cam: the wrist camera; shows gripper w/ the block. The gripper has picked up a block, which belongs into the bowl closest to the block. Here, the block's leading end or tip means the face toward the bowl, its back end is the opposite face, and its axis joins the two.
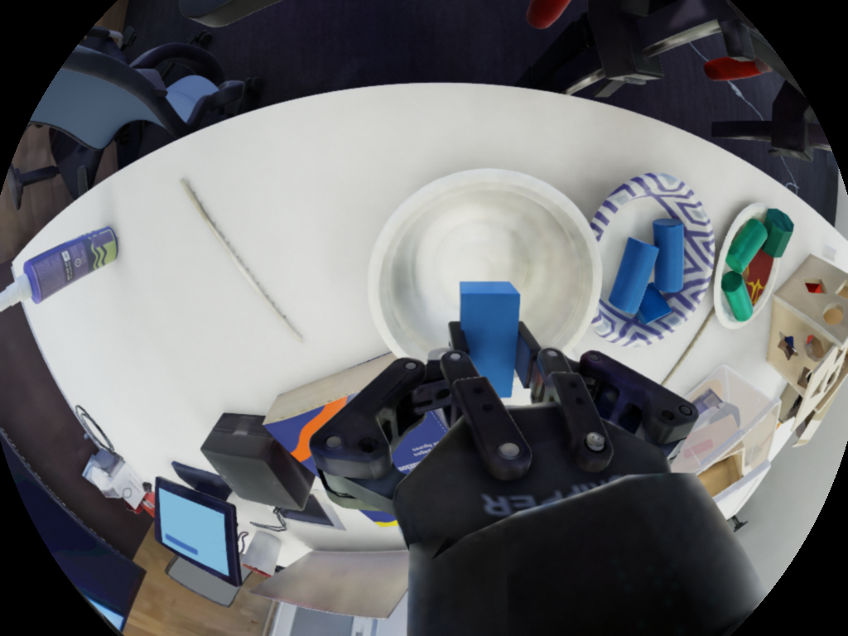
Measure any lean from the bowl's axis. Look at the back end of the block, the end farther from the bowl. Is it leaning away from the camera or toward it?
Toward it
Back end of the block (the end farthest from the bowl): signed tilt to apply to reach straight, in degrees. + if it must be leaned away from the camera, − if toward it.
8°
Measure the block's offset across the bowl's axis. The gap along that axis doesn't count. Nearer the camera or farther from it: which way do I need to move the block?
Nearer the camera.
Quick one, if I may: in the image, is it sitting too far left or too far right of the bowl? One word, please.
left
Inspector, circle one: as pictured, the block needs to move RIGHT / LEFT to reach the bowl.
Right
